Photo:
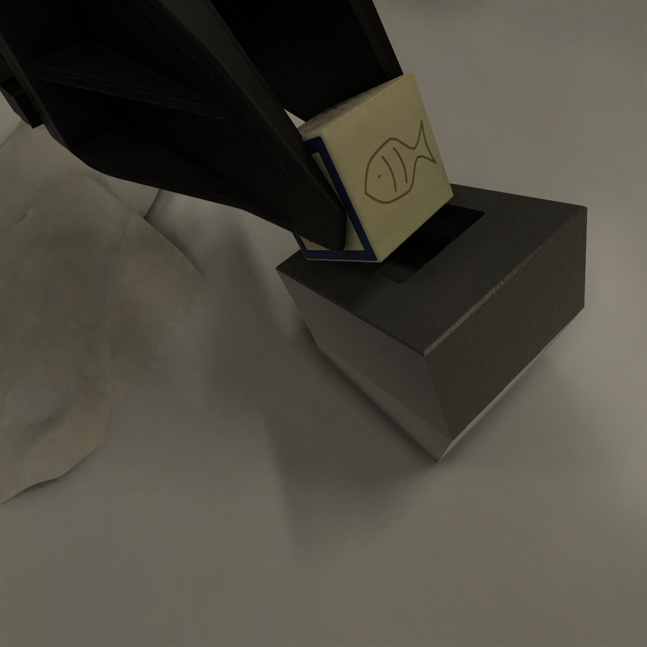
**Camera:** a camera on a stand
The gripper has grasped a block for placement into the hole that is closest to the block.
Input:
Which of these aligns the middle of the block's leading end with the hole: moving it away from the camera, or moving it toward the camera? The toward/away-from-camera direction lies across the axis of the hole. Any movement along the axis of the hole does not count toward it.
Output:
Away
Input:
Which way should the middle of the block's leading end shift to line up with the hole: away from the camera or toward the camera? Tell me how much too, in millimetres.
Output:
Away, 5.9 mm
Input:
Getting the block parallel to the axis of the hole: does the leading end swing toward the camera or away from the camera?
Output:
Away
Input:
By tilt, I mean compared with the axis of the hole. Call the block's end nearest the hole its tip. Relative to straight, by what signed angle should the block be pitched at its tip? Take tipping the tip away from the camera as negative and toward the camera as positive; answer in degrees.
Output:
-10°
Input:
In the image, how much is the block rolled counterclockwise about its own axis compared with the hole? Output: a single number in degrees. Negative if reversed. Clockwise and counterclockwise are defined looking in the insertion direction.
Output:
9
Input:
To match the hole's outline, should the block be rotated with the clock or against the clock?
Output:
with
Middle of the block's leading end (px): (376, 230)
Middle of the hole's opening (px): (401, 233)
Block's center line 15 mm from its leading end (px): (352, 175)
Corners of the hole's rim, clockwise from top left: (326, 251), (402, 193), (487, 212), (401, 284)
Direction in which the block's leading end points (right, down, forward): [0.44, 0.77, 0.46]
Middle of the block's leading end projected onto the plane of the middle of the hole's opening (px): (384, 251)
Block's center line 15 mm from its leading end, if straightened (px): (358, 176)
